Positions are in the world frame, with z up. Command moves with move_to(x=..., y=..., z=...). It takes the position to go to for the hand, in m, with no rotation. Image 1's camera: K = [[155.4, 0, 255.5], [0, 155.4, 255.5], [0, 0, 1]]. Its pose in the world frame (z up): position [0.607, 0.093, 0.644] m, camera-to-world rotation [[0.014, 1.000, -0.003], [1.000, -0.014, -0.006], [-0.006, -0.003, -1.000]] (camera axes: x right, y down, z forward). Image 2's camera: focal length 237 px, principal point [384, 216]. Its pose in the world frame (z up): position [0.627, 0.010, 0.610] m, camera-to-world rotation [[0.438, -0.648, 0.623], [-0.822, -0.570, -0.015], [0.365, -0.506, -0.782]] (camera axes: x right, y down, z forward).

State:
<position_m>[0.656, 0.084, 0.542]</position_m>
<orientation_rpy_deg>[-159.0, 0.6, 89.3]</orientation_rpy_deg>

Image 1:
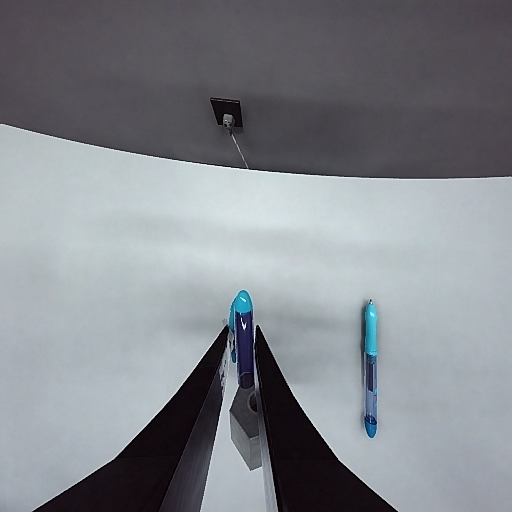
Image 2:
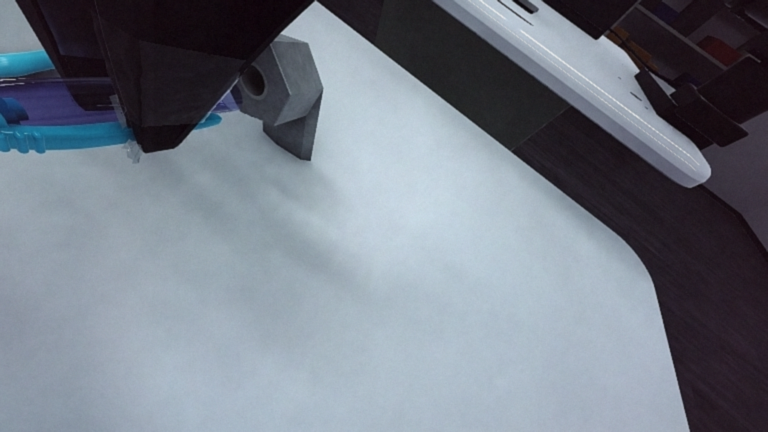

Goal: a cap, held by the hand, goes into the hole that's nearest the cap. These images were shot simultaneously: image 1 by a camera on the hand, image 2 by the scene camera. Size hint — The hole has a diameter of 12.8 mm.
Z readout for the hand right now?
0.542 m
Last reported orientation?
[-159.0, 0.6, 89.3]
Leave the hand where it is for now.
move_to(x=0.656, y=0.084, z=0.542)
